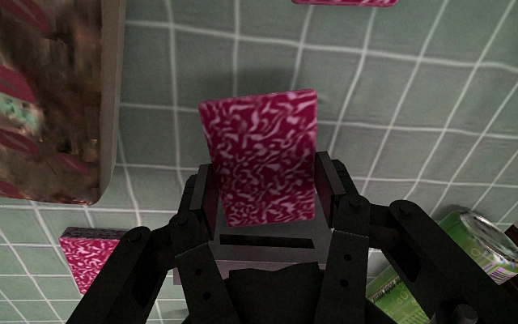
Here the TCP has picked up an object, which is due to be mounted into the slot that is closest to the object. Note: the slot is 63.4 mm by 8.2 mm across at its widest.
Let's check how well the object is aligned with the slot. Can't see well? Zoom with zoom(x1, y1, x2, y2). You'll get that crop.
zoom(170, 80, 390, 300)
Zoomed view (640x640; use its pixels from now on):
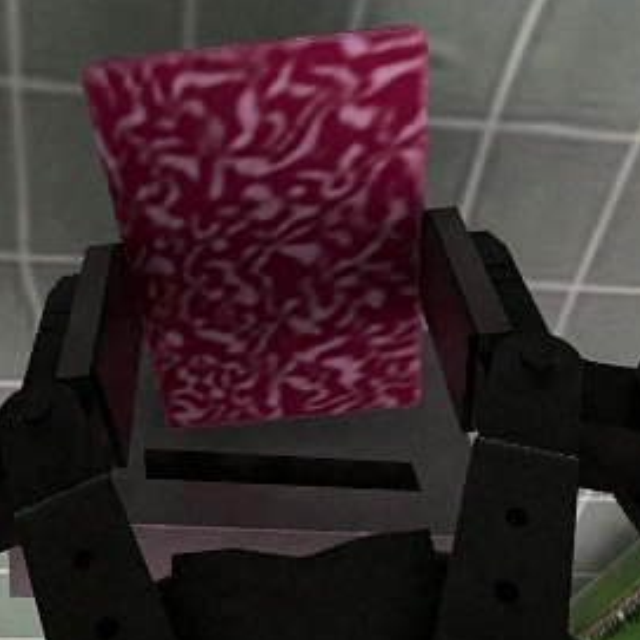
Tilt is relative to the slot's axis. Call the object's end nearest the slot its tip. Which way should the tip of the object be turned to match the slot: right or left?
Left
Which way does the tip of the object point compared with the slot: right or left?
Right
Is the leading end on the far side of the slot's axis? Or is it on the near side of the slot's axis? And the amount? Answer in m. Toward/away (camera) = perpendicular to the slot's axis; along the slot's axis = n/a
0.0063 m to the far side
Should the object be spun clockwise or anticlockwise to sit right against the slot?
anticlockwise
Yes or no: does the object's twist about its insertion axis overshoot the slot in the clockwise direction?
Yes
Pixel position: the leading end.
(291, 417)
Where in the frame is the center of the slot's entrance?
(284, 470)
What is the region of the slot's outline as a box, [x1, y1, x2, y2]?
[142, 448, 421, 491]
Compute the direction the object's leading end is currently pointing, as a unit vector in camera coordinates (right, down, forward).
[0.10, 0.81, 0.57]
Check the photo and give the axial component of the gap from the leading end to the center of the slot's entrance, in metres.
0.0103
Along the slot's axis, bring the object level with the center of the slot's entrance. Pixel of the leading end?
(283, 447)
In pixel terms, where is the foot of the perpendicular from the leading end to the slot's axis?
(292, 440)
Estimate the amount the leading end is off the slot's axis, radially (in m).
0.0065
